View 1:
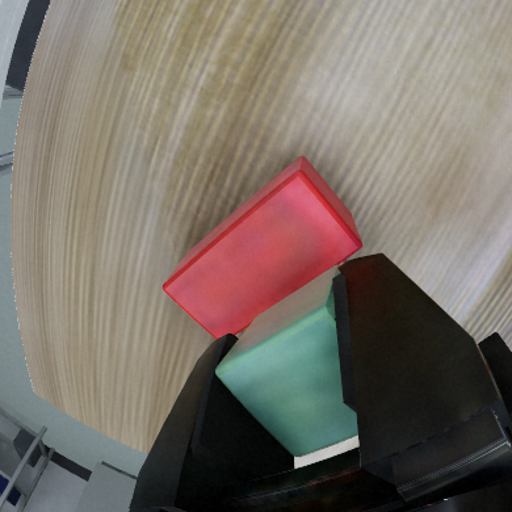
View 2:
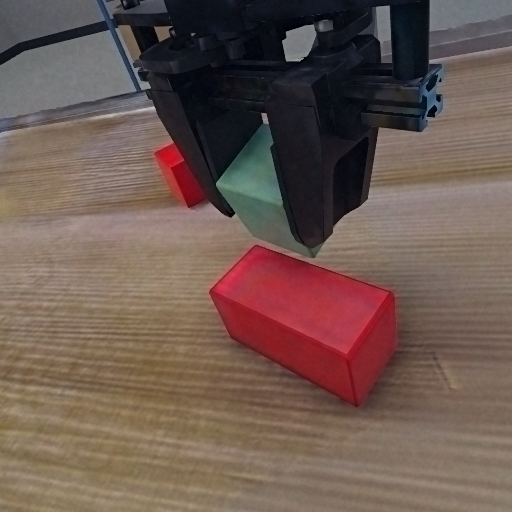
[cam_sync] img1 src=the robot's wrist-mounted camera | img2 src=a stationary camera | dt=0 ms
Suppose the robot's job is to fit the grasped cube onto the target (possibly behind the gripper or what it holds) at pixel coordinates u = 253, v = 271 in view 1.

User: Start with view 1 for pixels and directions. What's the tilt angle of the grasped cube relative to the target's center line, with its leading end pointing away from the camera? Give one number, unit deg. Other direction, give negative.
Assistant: 11

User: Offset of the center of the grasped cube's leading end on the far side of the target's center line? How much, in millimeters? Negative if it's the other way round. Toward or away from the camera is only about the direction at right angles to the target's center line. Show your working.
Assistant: View 1: leading end at (326, 331), target at (253, 271)
View 2: leading end at (302, 217), target at (293, 291)
Let g be the gap along the axis, d the offset away from view 1's camera, and s the offset to the right in view 1
s ≈ 22.7 mm
In view 1 it looks 9.8 mm out along the axis: 0.5 g + 0.84 d - 0.2 s = 9.8
In view 2 it looks 25.0 mm out along the axis: 0.69 g - 0.04 d + 0.72 s = 25.0
Solving: g = 13.1 mm, d = 9.3 mm
Final answer: 9.3

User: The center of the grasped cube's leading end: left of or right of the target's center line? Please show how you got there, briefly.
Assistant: Leading end at (326, 331), target at (253, 271)
Gap along the axis ≈ 13.0 mm
Pushed straight on, it lands at (324, 305)
Its miss has a component of 74.9 px right
Scale that way ≈ 3.3 px/mm
Offset = 74.9 / 3.3 = 22.7 mm
Final answer: right
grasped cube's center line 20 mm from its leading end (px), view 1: (316, 370)
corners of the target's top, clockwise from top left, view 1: (159, 289), (300, 168), (365, 247), (221, 346)
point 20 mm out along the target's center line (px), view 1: (240, 310)
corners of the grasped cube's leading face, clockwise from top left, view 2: (292, 180), (356, 195), (314, 261), (252, 237)
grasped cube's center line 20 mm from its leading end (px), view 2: (282, 181)
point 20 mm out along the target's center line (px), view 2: (281, 248)
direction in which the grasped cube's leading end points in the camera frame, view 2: [0.41, 0.54, 0.74]
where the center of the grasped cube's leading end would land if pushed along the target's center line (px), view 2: (308, 243)

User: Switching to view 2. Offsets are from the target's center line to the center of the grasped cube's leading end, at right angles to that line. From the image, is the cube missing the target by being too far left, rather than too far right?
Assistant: No

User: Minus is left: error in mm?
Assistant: 9.5 mm
